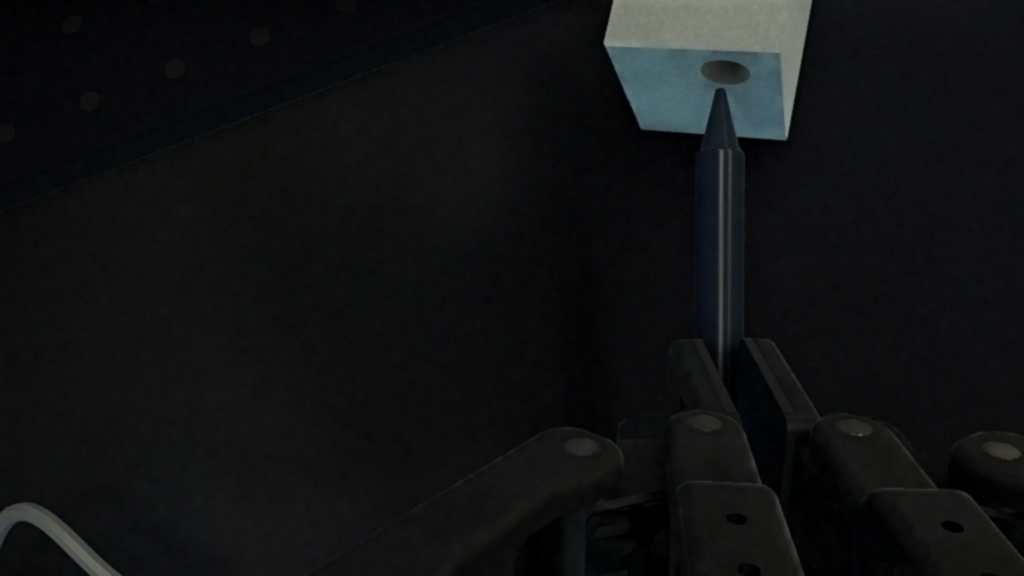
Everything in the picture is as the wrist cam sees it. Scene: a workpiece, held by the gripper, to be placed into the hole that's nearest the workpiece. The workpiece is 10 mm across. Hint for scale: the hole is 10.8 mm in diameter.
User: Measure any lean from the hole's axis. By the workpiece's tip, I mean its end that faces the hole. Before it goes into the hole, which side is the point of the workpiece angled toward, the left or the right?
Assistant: It's angled toward the left.

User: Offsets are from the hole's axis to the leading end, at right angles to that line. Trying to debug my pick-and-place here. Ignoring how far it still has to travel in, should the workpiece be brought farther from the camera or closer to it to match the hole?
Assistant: Farther

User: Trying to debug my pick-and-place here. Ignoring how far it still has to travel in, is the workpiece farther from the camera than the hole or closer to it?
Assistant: Closer

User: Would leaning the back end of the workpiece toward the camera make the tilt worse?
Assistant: No

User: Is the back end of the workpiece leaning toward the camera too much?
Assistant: No

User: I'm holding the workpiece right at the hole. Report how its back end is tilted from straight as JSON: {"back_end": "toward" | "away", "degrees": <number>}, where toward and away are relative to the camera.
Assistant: {"back_end": "away", "degrees": 6}
